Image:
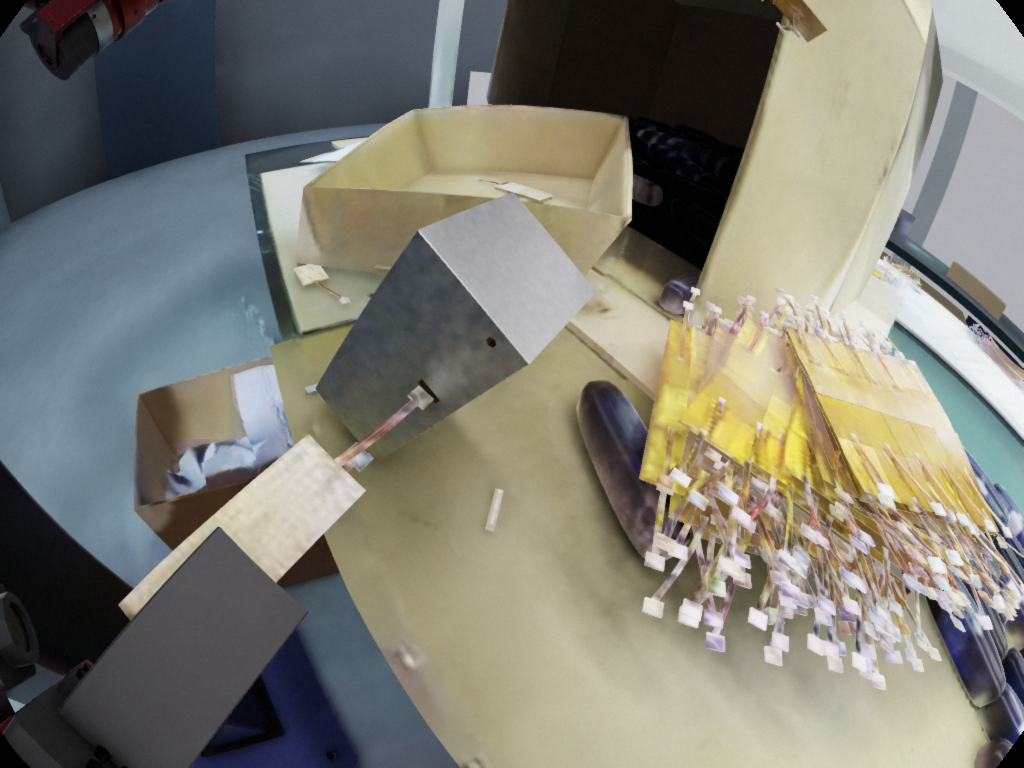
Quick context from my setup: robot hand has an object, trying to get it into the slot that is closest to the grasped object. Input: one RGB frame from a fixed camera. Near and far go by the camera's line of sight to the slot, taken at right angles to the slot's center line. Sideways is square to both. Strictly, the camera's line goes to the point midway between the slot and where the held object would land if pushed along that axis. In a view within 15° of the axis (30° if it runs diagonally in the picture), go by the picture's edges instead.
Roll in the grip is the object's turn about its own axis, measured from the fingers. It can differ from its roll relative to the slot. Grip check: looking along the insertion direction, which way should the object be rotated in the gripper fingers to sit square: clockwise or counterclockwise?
Clockwise
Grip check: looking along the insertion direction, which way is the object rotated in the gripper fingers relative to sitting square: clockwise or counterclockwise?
Counterclockwise
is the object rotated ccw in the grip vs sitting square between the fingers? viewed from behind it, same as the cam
yes
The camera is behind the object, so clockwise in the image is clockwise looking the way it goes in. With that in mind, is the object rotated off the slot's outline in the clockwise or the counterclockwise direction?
It's rotated off in the counterclockwise direction.
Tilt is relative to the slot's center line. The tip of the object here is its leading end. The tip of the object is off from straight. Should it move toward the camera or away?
toward
